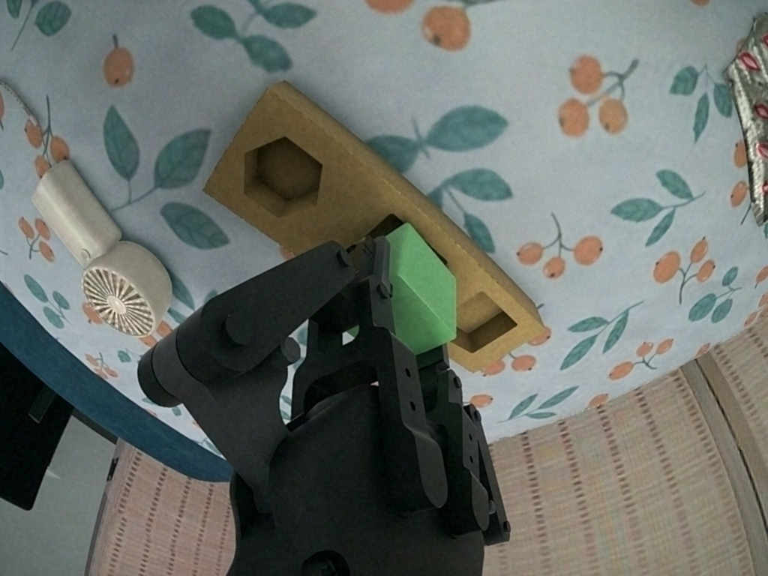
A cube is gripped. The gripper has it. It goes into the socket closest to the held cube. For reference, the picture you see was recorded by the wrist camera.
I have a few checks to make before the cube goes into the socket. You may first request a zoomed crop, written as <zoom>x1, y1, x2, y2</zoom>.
<zoom>240, 150, 490, 400</zoom>
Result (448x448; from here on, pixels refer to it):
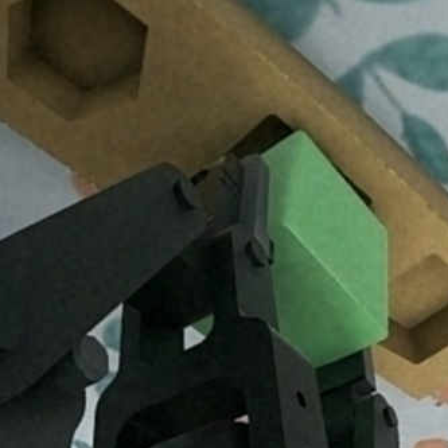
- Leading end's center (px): (289, 215)
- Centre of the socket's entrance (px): (273, 202)
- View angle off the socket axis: 36 degrees
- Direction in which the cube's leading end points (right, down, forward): [0.15, -0.63, 0.76]
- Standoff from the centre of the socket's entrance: 4.7 mm
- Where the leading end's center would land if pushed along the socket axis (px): (289, 204)
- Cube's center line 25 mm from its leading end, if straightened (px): (292, 280)

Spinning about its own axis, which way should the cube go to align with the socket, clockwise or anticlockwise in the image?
It should go anticlockwise.

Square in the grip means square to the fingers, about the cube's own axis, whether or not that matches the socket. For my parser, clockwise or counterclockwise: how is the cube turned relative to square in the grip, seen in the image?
counterclockwise

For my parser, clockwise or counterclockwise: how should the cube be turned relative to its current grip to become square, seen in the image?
clockwise

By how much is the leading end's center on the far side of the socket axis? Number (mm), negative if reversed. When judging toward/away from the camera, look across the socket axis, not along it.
0.8

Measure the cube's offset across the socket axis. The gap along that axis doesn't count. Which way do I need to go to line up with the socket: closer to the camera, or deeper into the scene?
Closer to the camera.

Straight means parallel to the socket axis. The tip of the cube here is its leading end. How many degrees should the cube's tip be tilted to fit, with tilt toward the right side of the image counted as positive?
-8°

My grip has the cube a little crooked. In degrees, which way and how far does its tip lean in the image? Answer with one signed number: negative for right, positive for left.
-8°

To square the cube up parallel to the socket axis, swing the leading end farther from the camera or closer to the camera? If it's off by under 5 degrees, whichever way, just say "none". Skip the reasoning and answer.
none

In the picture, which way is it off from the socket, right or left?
right
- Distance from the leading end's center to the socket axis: 4.3 mm
